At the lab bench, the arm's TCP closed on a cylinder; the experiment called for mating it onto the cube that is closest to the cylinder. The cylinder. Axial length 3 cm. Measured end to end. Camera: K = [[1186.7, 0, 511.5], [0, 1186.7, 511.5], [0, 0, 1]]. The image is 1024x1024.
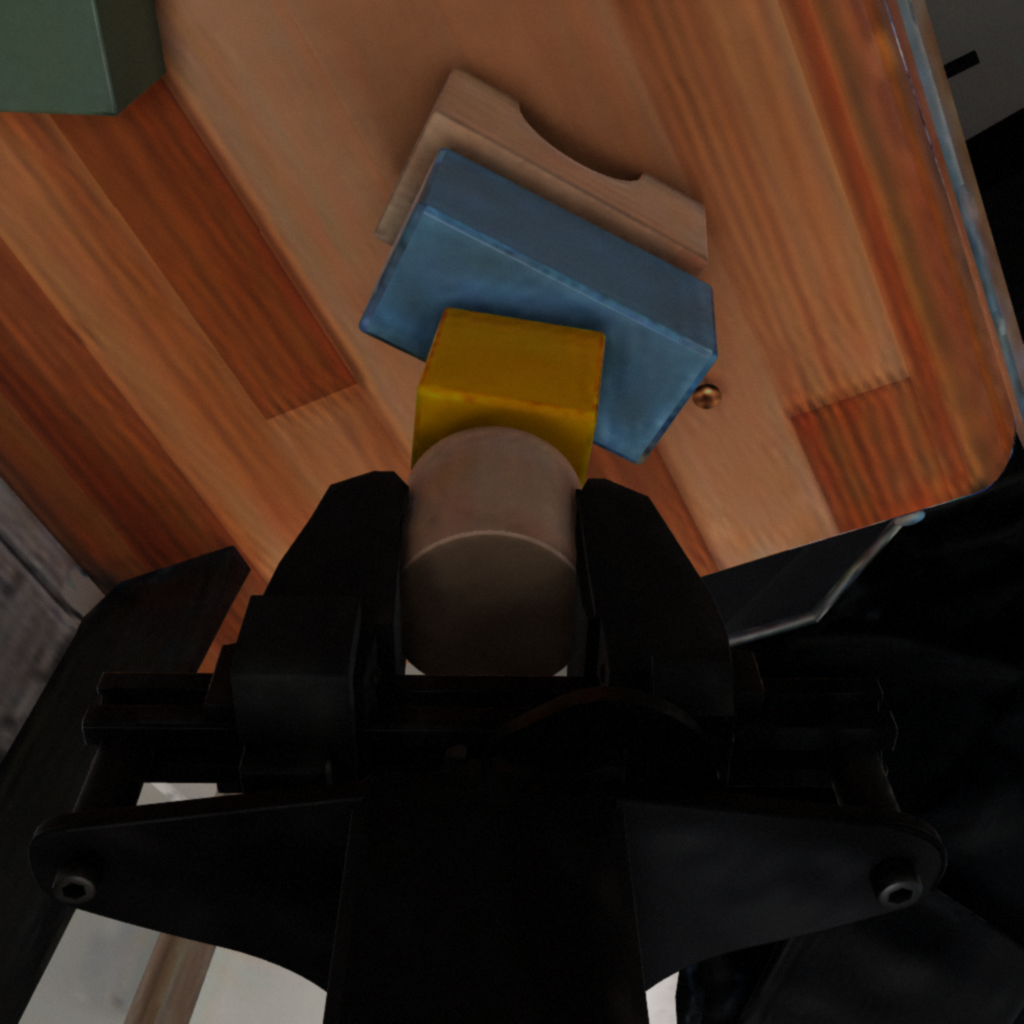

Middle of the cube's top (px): (497, 473)
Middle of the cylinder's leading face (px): (493, 502)
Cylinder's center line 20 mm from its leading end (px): (492, 575)
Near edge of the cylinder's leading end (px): (508, 424)
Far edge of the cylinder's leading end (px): (479, 574)
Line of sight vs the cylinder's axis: 33°
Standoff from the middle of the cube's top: 8.1 mm
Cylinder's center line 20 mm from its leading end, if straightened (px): (477, 582)
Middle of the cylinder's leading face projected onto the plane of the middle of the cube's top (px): (499, 473)
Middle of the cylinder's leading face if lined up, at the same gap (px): (491, 501)
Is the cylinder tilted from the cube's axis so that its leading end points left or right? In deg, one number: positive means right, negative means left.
-6
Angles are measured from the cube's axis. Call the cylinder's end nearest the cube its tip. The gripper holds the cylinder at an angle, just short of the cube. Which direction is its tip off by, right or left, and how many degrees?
Left, 6 degrees
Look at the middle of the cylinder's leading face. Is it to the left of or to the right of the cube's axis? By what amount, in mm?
0.3 mm right
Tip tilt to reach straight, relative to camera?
5° toward the camera.
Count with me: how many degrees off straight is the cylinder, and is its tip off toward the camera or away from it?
5 degrees, away from the camera.
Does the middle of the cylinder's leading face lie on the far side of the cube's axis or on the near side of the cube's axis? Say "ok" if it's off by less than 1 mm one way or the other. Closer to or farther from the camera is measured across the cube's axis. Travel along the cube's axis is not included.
ok
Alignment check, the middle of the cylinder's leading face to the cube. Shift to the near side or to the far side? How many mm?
0.1 mm to the near side
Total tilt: 8°
